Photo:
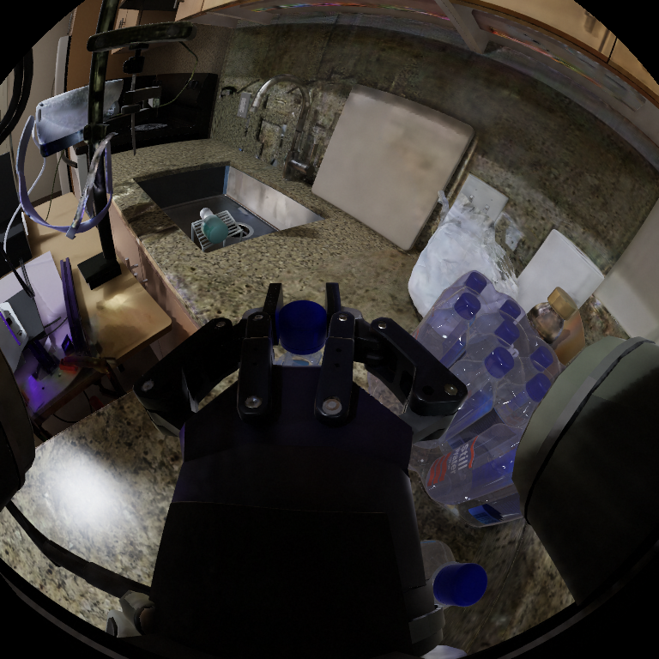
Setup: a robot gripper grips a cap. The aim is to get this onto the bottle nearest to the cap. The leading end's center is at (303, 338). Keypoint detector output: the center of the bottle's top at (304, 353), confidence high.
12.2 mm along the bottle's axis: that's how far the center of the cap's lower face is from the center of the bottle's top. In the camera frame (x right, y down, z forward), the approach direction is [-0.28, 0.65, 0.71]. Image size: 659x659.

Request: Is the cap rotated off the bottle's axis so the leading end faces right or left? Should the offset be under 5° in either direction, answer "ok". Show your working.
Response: Leading end at (303, 338)
20 mm back along its center line: (302, 312)
If it were straight, that would be at (310, 316)
The difference has a component of 8.4 px left
At about 1.75 px/mm, that's 8.4 / 1.75 = 4.8 mm
Its tail end leans asin(4.8 / 20) = 14° that way, so its leading end points right
So: Right

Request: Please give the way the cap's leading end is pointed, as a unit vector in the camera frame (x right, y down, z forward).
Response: [-0.06, 0.76, 0.65]

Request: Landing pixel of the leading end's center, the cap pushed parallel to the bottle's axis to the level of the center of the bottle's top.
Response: (299, 350)

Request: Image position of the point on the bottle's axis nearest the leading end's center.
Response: (309, 341)
